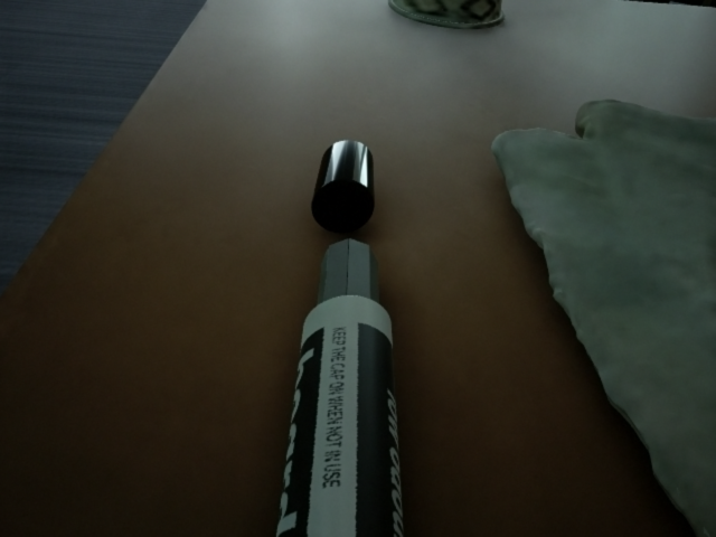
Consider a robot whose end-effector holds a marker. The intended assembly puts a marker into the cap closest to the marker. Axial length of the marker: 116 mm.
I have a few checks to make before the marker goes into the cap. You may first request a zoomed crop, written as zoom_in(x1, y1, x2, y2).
zoom_in(210, 110, 510, 410)
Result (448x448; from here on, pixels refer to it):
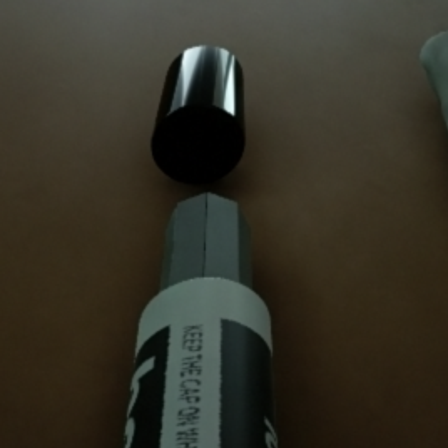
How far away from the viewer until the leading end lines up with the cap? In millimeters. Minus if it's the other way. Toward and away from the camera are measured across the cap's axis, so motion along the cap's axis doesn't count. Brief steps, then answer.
Leading end at (208, 227), cap at (197, 146)
Gap along the axis ≈ 21.0 mm
Pushed straight in, it lands at (213, 156)
Its miss has a component of 7.9 px away from the viewer
Scale that way ≈ 4.58 px/mm
Offset = 7.9 / 4.58 = 1.7 mm
So: -1.7
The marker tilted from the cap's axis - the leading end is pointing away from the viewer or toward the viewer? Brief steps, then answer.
Leading end at (208, 227)
30 mm back along its center line: (203, 353)
If it were straight, that would be at (197, 366)
The difference has a component of 13.4 px toward the viewer
At about 5.02 px/mm, that's 13.4 / 5.02 = 2.7 mm
Its rear end leans asin(2.7 / 30) = 5° that way, so its leading end points away from the viewer
So: away
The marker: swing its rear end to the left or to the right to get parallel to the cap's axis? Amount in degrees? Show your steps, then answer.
Leading end at (208, 227)
30 mm back along its center line: (203, 353)
If it were straight, that would be at (197, 366)
The difference has a component of 4.5 px to the right
At about 7.44 px/mm, that's 4.5 / 7.44 = 0.6 mm
Its rear end leans asin(0.6 / 30) = 1° that way, so its leading end points to the left
So: 1° left
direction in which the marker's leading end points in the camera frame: [0.01, -0.57, 0.82]
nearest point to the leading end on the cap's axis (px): (190, 217)
